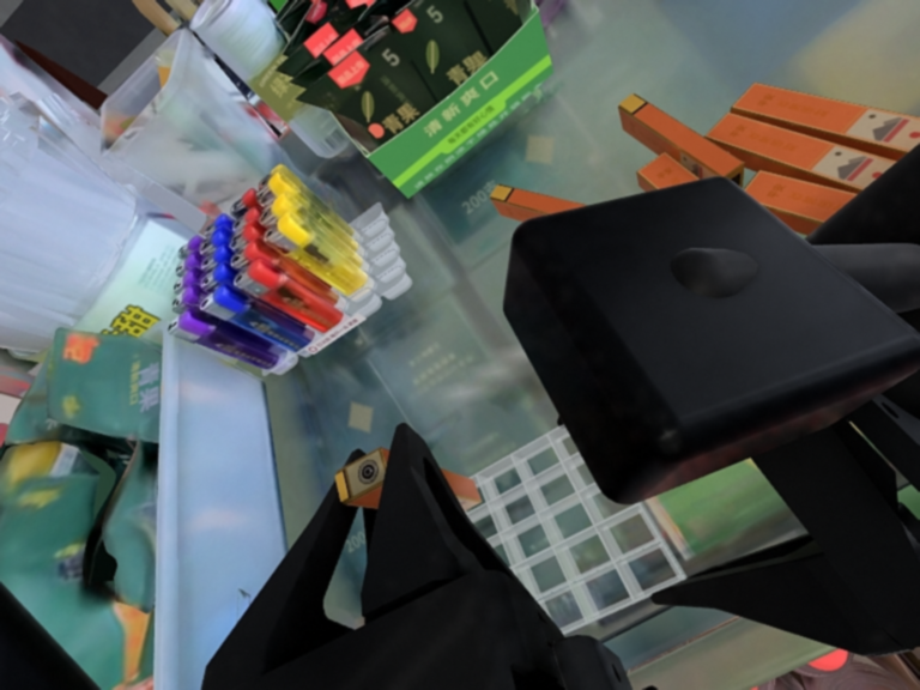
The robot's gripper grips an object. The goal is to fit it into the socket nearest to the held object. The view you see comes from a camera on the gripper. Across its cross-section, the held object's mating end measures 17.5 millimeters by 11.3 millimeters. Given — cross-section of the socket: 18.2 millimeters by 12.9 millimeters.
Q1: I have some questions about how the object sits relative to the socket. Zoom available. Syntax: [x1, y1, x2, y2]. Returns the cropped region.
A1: [410, 430, 530, 550]
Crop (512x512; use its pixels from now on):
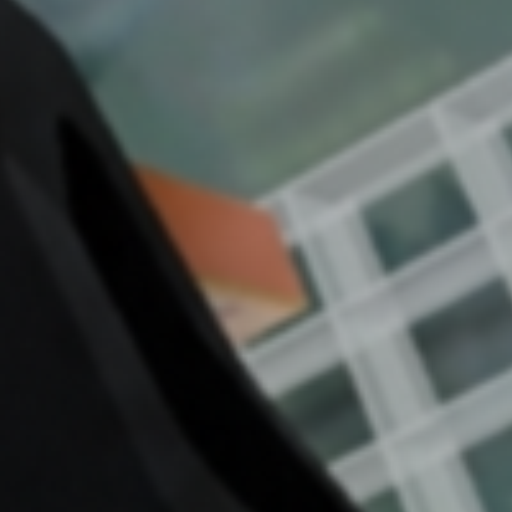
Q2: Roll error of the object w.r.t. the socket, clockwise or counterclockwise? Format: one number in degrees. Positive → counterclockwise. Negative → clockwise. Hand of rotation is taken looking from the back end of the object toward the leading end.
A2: -1.6
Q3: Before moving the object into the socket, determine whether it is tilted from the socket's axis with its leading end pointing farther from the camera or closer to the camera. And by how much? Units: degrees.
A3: 5.3° farther
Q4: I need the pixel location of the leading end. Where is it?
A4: (222, 293)
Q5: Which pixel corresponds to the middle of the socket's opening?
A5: (233, 291)
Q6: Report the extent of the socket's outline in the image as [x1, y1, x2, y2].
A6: [146, 196, 324, 387]
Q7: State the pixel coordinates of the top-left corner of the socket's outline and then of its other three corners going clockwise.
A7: (146, 275), (278, 196), (324, 308), (186, 387)
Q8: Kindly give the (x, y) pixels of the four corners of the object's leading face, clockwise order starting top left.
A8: (137, 279), (272, 208), (312, 308), (172, 379)
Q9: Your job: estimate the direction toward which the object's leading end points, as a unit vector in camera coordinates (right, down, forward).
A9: [0.38, 0.39, 0.84]
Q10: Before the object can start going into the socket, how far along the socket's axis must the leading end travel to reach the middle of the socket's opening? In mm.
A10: 1.5 mm
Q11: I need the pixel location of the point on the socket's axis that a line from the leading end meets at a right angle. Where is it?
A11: (226, 290)
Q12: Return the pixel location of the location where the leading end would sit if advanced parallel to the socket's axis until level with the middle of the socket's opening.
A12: (229, 294)
